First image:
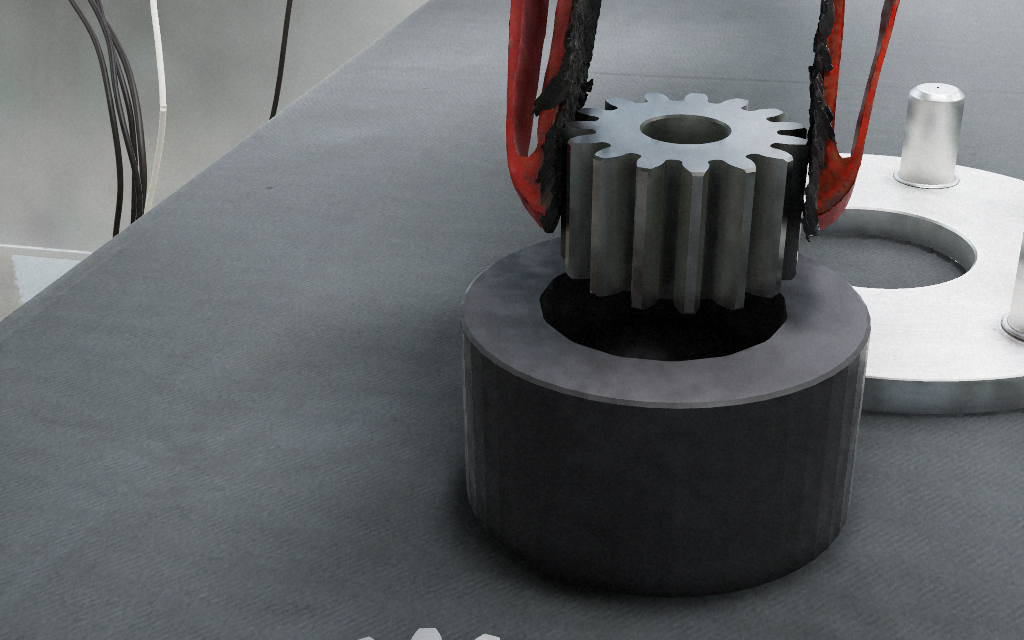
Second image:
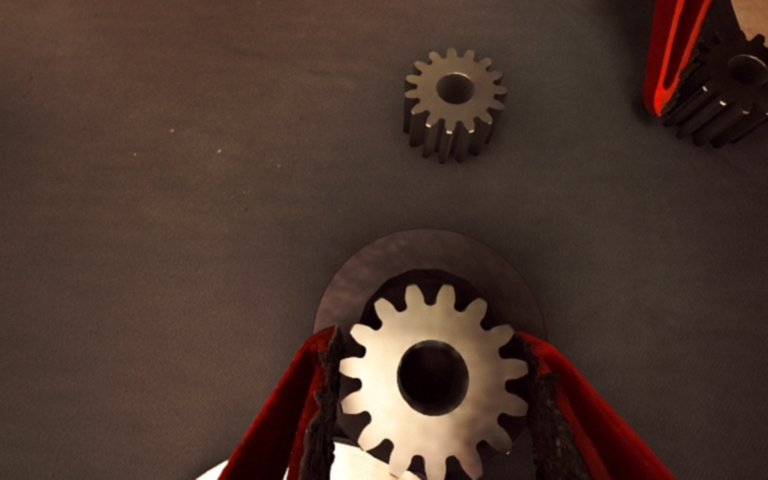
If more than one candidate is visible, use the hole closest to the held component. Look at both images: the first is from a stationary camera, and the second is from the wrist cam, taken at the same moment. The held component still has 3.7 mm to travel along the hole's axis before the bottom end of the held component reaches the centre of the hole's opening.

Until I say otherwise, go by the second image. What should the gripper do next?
Shift the held component 1.4 mm right and 10.0 mm up in the image. Then push it straight in.
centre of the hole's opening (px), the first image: [662, 302]
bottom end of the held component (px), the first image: [677, 261]
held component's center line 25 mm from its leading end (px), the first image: [685, 129]
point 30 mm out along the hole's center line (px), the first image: [668, 140]
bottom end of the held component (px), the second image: [425, 374]
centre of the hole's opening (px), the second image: [428, 338]
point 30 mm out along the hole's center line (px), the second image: [439, 331]
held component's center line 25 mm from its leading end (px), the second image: [432, 376]
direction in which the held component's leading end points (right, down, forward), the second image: [0.05, 0.32, 0.95]
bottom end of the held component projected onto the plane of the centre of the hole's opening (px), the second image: [425, 373]
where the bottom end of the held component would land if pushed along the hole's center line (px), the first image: [676, 280]
